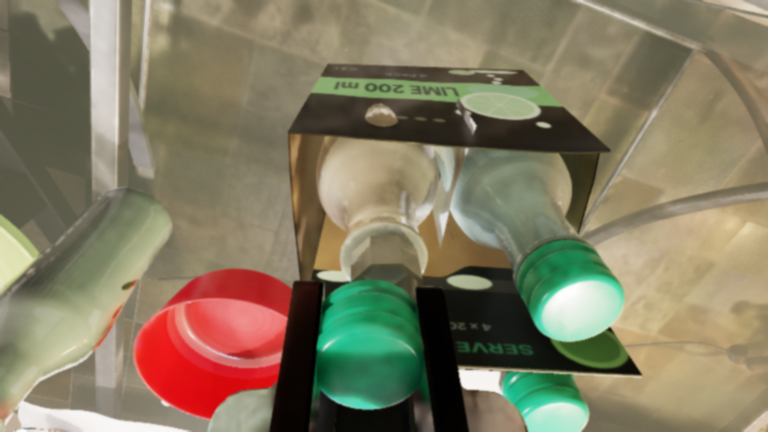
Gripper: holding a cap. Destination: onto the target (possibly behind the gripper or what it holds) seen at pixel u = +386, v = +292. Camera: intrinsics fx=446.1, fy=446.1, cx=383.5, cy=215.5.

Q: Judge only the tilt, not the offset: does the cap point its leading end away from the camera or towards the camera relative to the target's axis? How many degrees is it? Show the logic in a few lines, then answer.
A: If it were straight, the cap would be seen about 44° from end-on
It's seen about 41° from end-on
Its tail end leans 44 - 41 = 3° towards the camera, so its leading end points away from the camera
Answer: away, 3 degrees
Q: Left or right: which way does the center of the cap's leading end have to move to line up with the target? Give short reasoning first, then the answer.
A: Leading end at (369, 320), target at (386, 292)
Gap along the axis ≈ 10.2 mm
Pushed straight on, it lands at (368, 293)
Its miss has a component of 18.2 px left
Scale that way ≈ 3.75 px/mm
Offset = 18.2 / 3.75 = 4.9 mm
Answer: right
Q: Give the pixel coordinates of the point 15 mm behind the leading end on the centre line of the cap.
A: (369, 367)
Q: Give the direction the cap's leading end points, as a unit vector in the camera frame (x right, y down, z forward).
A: [-0.04, -0.46, 0.89]
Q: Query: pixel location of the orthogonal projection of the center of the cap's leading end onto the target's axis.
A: (388, 319)
